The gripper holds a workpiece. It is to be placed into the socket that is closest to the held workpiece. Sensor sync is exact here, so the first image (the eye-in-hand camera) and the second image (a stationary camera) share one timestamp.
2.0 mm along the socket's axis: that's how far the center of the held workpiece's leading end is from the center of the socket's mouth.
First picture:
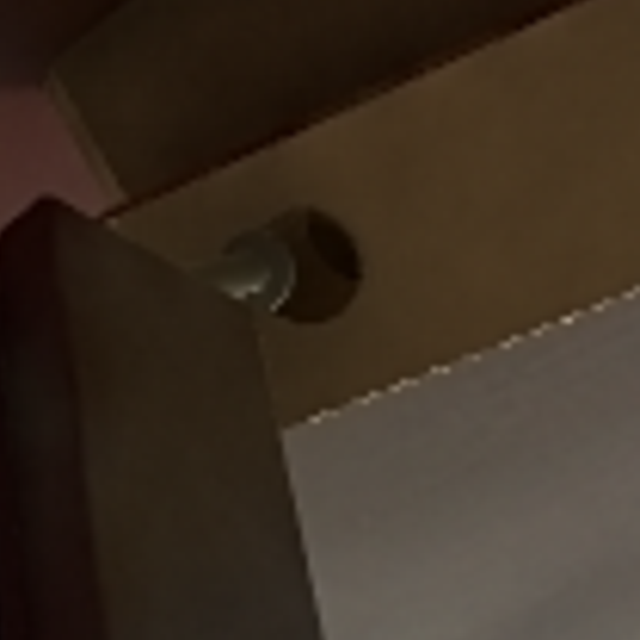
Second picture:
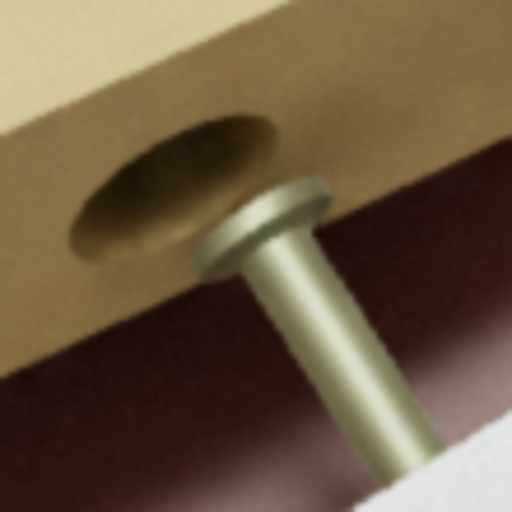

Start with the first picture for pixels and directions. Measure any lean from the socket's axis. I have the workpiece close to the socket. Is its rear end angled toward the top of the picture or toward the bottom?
Top
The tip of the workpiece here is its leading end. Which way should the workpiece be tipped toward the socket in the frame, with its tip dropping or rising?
rising
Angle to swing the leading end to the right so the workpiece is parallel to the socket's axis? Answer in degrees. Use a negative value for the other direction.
-8
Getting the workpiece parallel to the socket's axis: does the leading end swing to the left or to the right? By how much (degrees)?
left, 8 deg
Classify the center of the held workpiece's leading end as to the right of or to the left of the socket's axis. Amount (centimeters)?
left, 0.28 cm
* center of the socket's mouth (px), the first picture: (303, 266)
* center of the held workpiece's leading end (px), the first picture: (260, 269)
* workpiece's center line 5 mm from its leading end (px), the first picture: (226, 276)
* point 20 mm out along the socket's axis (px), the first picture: (201, 341)
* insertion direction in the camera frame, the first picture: [0.40, -0.18, 0.90]
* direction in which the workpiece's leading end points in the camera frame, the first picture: [0.53, -0.04, 0.85]
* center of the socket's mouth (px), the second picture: (174, 189)
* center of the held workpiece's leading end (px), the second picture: (254, 219)
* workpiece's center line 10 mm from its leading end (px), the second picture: (394, 438)
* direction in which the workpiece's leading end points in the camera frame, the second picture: [-0.54, -0.82, 0.18]
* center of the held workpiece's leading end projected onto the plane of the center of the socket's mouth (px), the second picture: (229, 178)
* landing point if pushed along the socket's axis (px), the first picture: (269, 262)
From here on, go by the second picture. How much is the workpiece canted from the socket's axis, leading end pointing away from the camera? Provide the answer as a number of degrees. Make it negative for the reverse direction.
-11
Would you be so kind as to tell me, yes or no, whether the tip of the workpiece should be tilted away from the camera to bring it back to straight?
Yes
